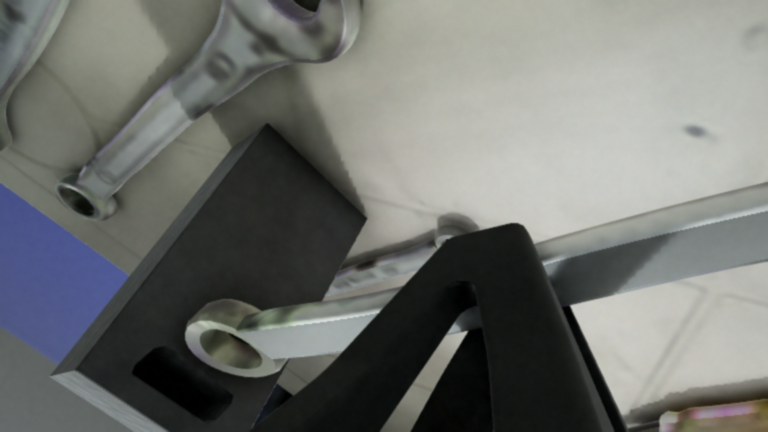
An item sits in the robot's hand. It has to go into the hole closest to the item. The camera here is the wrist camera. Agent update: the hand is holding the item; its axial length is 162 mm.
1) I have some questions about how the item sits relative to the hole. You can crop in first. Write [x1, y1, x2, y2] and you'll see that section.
[90, 52, 470, 432]
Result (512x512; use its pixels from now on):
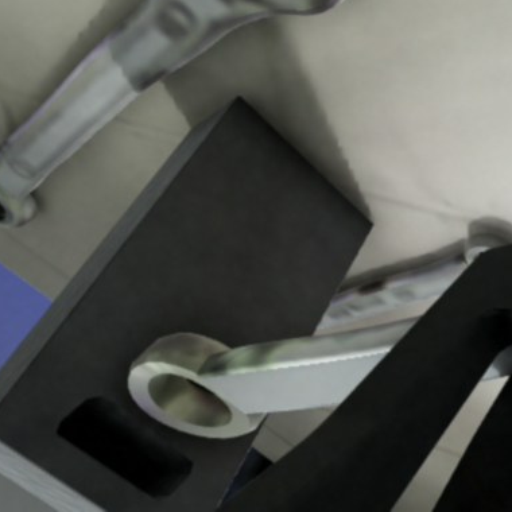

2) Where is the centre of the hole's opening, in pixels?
(129, 447)

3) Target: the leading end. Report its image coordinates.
(152, 395)

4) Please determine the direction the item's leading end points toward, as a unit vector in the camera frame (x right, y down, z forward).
[-0.83, 0.25, 0.49]

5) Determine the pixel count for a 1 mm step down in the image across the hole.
5.7

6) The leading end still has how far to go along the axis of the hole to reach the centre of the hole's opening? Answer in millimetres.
7.3 mm

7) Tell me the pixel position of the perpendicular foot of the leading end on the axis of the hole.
(146, 444)

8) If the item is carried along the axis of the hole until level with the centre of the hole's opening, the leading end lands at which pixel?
(135, 399)

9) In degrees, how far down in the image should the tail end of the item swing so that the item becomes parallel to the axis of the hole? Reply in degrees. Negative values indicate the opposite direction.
+1

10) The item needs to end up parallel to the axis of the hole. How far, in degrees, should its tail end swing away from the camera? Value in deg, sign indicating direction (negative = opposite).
-18

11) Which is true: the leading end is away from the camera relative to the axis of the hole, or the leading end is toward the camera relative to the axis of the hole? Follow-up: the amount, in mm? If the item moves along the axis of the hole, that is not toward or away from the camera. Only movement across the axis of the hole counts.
Away, 2.1 mm
